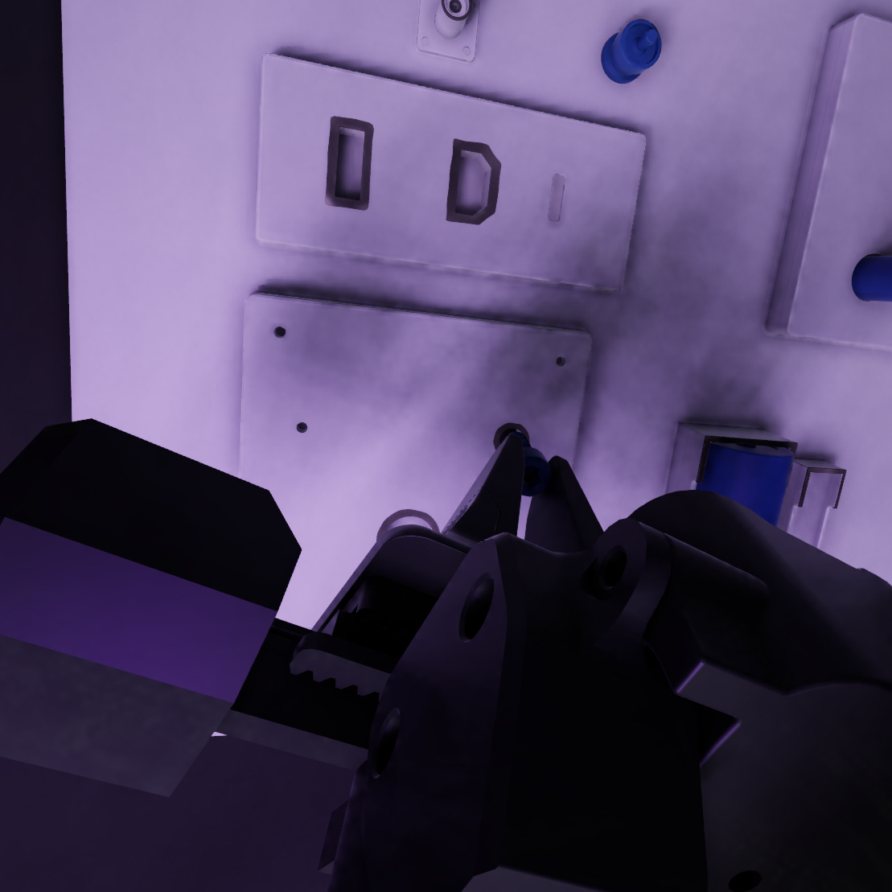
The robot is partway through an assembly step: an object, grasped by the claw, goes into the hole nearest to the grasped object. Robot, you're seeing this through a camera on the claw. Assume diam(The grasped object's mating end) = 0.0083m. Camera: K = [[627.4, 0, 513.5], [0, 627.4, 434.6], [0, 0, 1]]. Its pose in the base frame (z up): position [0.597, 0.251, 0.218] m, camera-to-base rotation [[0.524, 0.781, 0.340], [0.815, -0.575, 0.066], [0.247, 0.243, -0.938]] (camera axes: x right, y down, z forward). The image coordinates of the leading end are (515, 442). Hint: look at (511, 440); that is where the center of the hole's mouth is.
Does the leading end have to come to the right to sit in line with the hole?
yes
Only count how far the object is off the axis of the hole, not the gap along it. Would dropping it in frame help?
Yes
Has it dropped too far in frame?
No
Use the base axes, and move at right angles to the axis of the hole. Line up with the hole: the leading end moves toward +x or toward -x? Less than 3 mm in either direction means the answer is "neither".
neither
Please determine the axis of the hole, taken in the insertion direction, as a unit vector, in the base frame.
[0.00, 0.00, -1.00]
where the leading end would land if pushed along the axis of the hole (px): (507, 435)
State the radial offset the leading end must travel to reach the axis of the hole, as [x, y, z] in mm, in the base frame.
[2.4, 0.0, 0.0]
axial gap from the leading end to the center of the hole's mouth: 1.0 cm
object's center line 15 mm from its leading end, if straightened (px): (527, 455)
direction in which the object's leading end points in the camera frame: [-0.13, -0.33, 0.94]
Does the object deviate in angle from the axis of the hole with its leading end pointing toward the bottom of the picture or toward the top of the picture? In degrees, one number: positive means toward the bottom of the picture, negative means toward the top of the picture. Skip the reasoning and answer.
-5
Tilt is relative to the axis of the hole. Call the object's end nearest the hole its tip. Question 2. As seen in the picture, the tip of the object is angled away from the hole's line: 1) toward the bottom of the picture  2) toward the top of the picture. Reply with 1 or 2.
2
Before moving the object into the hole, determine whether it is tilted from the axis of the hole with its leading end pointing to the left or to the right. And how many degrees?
7° right
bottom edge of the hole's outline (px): (511, 453)
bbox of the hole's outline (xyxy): [499, 428, 523, 452]
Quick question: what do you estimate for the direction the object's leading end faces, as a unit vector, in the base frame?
[-0.01, 0.14, -0.99]
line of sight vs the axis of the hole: 20°
